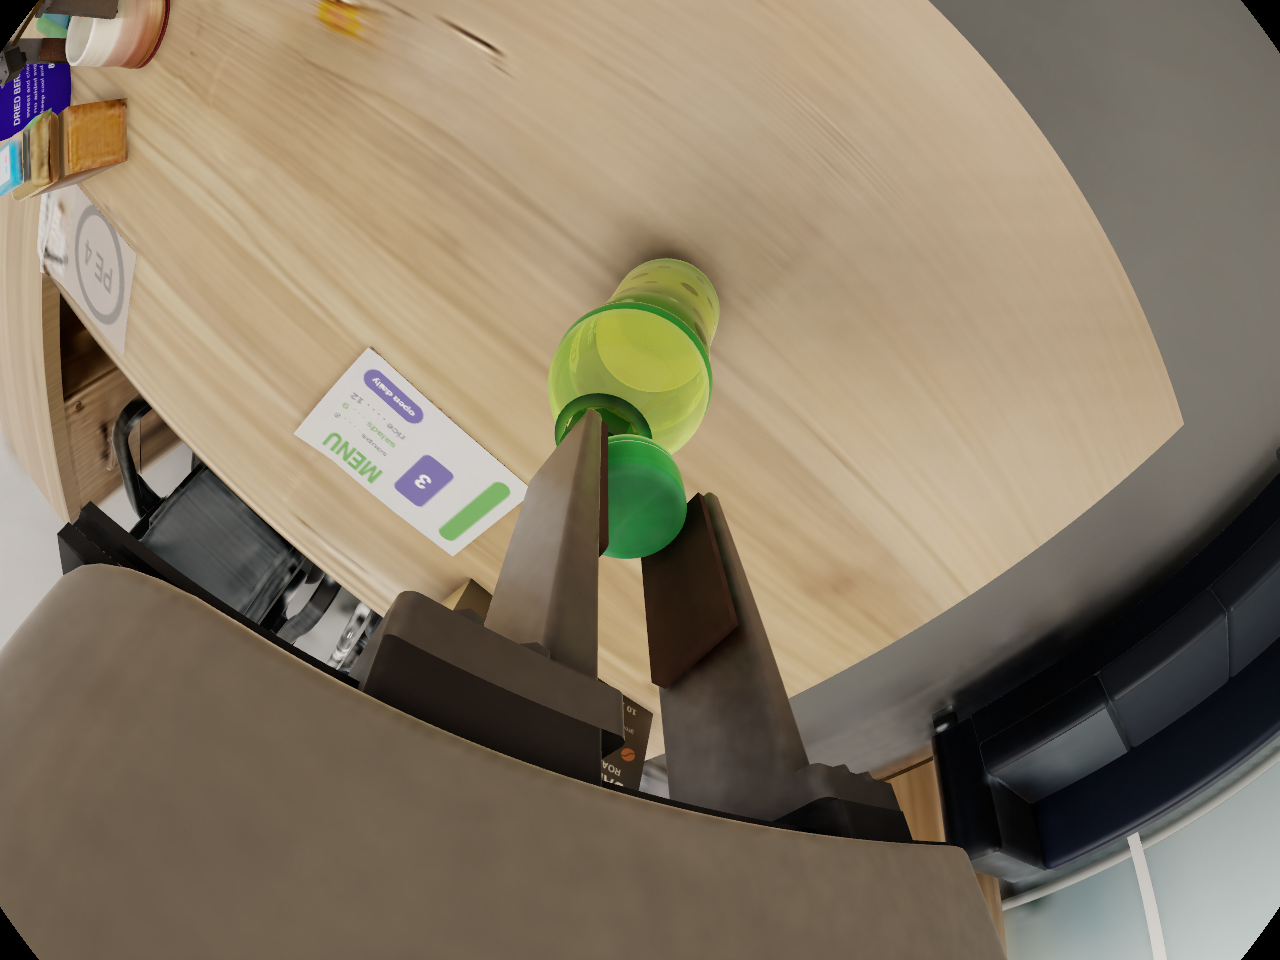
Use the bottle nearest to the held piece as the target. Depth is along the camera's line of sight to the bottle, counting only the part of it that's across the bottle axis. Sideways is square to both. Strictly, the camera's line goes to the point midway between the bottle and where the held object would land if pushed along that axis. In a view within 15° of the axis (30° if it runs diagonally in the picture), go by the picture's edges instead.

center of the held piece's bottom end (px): (625, 482)
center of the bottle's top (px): (592, 460)
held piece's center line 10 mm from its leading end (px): (627, 504)
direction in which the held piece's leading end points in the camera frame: [-0.06, -0.53, 0.85]
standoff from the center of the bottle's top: 15.8 mm
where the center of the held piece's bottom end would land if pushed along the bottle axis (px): (635, 454)
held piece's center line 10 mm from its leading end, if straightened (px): (618, 504)
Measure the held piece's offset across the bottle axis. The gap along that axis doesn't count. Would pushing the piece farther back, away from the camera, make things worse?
No
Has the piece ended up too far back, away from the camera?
No
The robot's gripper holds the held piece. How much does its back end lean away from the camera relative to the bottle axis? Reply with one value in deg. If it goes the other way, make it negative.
-5
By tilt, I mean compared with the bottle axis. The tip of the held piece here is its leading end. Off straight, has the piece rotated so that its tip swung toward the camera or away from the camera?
Away from the camera
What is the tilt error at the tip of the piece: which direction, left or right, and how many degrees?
Left, 12°
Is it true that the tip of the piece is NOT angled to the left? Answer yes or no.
no
